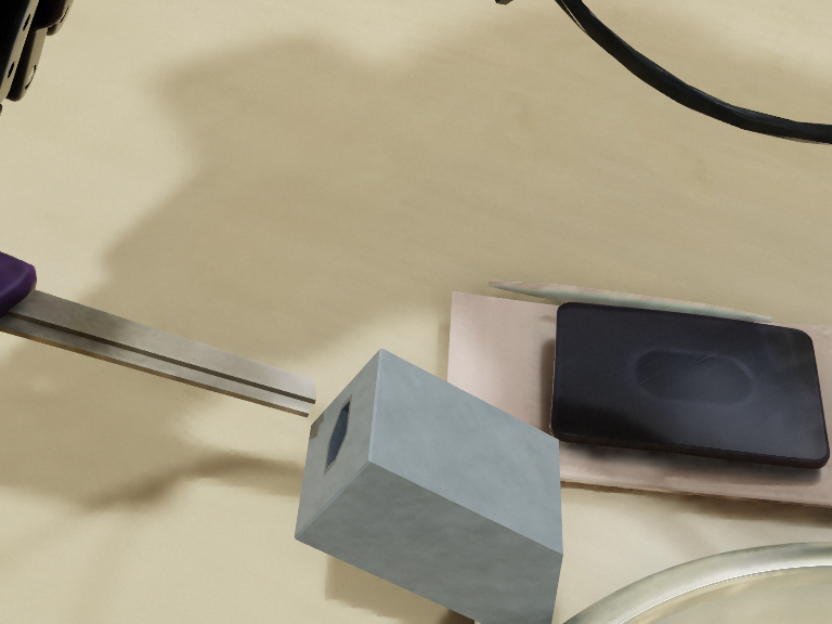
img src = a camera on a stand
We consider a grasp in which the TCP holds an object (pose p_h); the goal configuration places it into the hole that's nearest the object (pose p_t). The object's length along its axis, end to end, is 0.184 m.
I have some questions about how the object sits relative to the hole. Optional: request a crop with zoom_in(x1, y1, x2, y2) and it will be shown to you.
zoom_in(120, 270, 410, 560)
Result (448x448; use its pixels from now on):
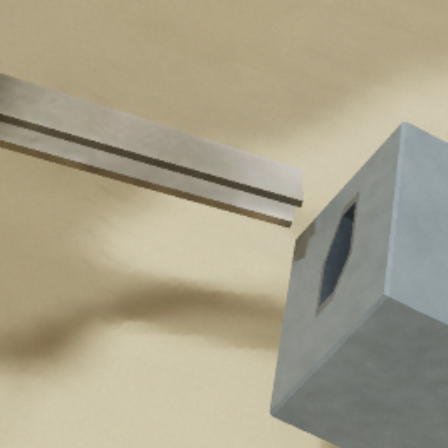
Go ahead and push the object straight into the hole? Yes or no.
No. Tilt the object's back end 10 degrees up in the image and 12 degrees closer to the camera, pivoting on its leading end. Move the object 4.4 mm down in the image and 5.0 mm closer to the camera. Then guide it straight in.
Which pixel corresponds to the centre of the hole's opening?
(337, 253)
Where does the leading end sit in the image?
(302, 200)
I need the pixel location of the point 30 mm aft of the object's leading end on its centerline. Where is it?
(92, 139)
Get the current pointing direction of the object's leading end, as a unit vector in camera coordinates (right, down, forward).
[0.95, 0.29, 0.14]
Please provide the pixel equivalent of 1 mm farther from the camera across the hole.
2.3
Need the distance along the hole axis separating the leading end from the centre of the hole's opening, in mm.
6.4 mm
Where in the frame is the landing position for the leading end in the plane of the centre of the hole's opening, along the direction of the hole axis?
(341, 219)
